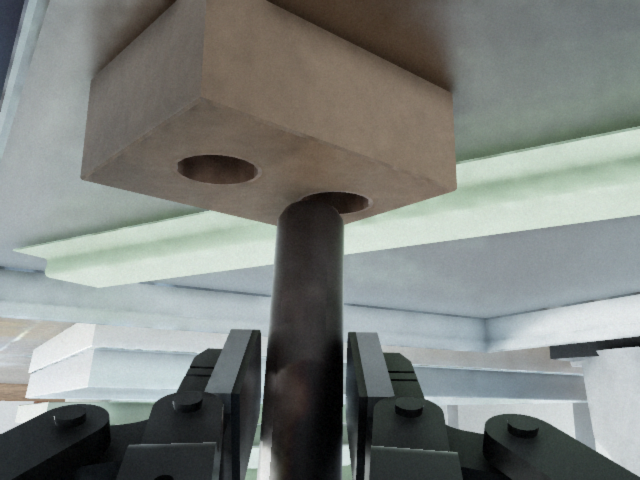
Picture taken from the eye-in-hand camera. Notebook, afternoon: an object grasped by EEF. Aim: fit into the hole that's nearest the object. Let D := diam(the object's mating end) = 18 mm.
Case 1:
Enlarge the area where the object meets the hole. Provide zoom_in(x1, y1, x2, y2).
zoom_in(150, 140, 490, 480)
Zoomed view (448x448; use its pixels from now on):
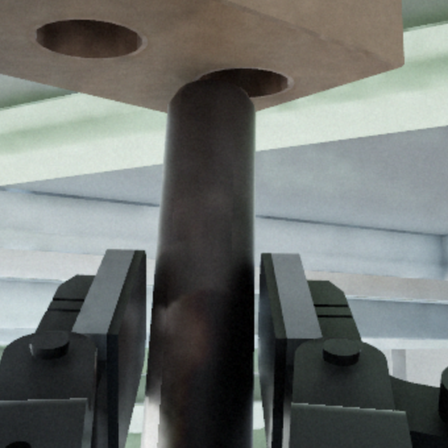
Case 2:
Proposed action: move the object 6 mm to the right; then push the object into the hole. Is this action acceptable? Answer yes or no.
No. Tilt the object's rear end 13° further from the camera, pivoting on its leading end. Then make that move, and slide it straight in.
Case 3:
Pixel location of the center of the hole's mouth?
(243, 83)
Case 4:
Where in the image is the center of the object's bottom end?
(212, 98)
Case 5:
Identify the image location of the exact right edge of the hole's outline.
(289, 84)
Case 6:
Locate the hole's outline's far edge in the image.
(242, 97)
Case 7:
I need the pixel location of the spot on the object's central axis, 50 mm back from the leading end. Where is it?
(201, 344)
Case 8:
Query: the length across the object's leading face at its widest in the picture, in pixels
80 px
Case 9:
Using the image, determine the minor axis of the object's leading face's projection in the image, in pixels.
40 px
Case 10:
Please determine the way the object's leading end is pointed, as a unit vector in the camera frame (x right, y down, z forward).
[0.03, -0.88, 0.47]
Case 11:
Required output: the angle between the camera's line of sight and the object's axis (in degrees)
60°
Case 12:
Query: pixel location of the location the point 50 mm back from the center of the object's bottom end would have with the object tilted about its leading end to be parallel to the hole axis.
(209, 352)
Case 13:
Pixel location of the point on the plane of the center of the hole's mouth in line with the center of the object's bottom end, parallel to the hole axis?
(212, 82)
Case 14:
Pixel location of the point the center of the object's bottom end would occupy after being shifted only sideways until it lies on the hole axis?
(243, 99)
